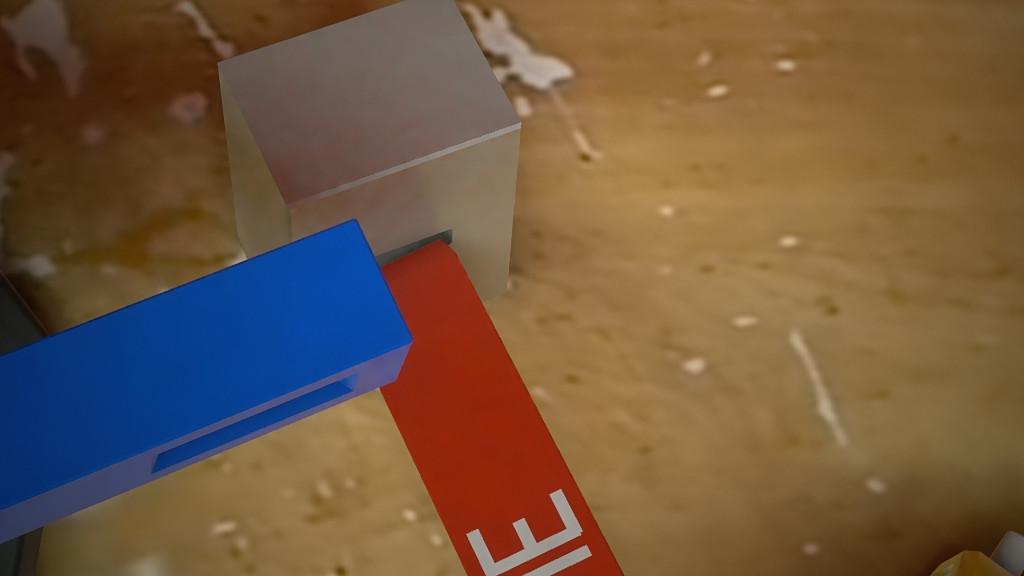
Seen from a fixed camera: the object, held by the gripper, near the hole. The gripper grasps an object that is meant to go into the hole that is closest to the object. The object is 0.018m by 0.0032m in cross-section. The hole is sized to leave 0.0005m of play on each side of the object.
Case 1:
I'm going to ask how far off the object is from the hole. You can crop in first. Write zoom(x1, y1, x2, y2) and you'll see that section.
zoom(170, 36, 710, 576)
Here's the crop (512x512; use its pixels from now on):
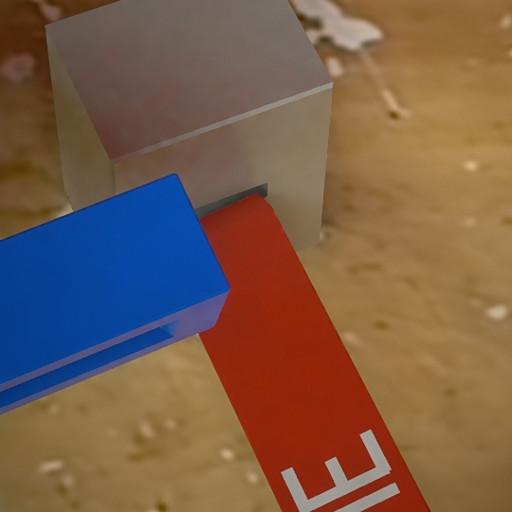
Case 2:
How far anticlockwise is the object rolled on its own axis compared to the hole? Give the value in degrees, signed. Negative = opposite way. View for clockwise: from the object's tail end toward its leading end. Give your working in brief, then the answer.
Across its leading end, its midline runs from (158, 240) to (259, 192)
Matched to the hole, that would run from (156, 233) to (260, 199)
So it's rolled about 11° anticlockwise
Answer: 11
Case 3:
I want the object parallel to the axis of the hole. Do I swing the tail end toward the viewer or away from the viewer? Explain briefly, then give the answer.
If it were straight, the object would be seen about 61° from end-on
It's seen about 54° from end-on
Its tail end leans 61 - 54 = 7° toward the viewer, so its leading end points away from the viewer
Answer: away
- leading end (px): (209, 216)
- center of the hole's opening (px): (210, 210)
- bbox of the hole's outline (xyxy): [151, 182, 268, 238]
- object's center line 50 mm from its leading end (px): (340, 481)
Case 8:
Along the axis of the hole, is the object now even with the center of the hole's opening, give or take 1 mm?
yes
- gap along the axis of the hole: 0.7 mm
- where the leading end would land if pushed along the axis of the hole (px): (207, 212)
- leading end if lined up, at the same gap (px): (212, 213)
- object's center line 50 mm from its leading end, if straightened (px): (350, 496)
